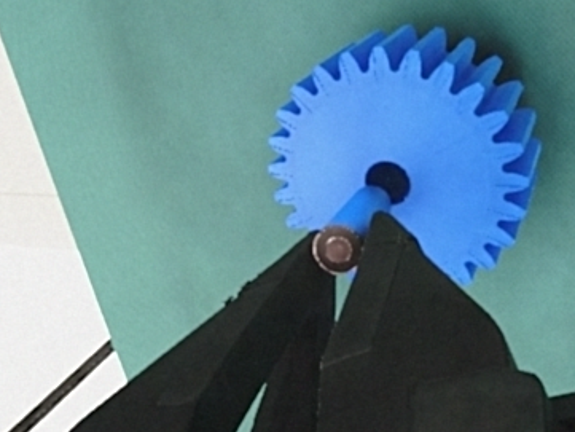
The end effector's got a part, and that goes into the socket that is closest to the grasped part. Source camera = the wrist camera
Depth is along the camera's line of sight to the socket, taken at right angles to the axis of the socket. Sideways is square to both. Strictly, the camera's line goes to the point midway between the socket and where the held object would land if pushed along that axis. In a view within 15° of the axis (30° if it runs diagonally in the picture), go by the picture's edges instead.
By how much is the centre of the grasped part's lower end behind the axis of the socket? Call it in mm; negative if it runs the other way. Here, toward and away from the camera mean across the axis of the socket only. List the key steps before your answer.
Leading end at [371, 205], socket at [387, 183]
Gap along the axis ≈ 5.5 mm
Pushed straight in, it lands at [377, 197]
Its miss has a component of 17.5 px away from the viewer
Scale that way ≈ 2.85 px/mm
Offset = 17.5 / 2.85 = 6.1 mm
So: 6.1
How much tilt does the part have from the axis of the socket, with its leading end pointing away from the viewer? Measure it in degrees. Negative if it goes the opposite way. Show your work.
Leading end at [371, 205]
50 mm back along its center line: [338, 250]
If it were straight, that would be at [303, 294]
The difference has a component of 49.9 px toward the viewer
At about 3.32 px/mm, that's 49.9 / 3.32 = 15.0 mm
Its back end leans asin(15.0 / 50) = 17° that way, so its leading end points away from the viewer
So: 17
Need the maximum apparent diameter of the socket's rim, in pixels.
45
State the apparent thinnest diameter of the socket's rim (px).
39
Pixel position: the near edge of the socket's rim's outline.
[399, 167]
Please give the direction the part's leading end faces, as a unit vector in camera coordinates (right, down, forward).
[0.24, -0.24, 0.94]
